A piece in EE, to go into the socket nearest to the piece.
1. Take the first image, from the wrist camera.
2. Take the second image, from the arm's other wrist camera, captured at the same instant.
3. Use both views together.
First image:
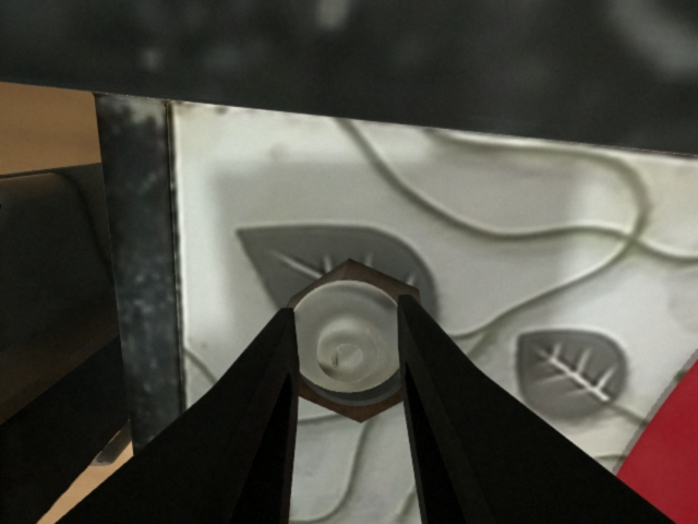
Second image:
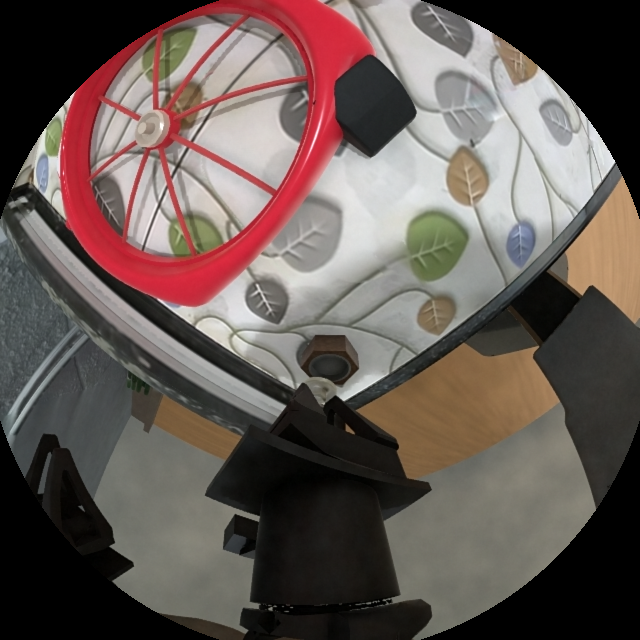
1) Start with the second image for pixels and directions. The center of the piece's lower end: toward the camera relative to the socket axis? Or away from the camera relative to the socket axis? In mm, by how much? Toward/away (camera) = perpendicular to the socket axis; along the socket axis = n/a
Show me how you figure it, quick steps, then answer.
The second image: leading end at (319, 388), socket at (329, 369)
The first image: leading end at (347, 333), socket at (352, 356)
Let g be the gap along the axis, d the offset away from the second image's camera, and s the offset to the right in the second image
s ≈ -8.0 mm
In the second image it looks 16.5 mm out along the axis: 0.74 g + 0.67 d + 0.02 s = 16.5
In the first image it looks -5.4 mm out along the axis: 0.54 g - 0.61 d + 0.57 s = -5.4
Solving: g = 11.8 mm, d = 11.8 mm
Answer: 11.8 mm away
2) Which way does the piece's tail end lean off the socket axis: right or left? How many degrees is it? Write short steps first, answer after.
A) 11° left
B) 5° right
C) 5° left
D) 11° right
Leading end at (319, 388)
10 mm back along its center line: (317, 397)
If it were straight, that would be at (318, 398)
The difference has a component of 1.1 px left
At about 1.26 px/mm, that's 1.1 / 1.26 = 0.9 mm
Its tail end leans asin(0.9 / 10) = 5° that way, so its leading end points right
Answer: C
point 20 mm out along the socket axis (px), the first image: (344, 401)
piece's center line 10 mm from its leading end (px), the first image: (347, 355)
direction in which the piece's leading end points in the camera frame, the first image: [0.01, -0.32, 0.95]
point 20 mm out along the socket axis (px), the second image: (329, 388)
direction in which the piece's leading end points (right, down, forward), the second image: [0.14, -0.54, 0.83]
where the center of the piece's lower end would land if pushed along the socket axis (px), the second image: (319, 377)
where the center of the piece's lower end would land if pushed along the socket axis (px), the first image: (352, 312)
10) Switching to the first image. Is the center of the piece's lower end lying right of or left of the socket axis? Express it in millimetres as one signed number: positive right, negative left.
-2.4
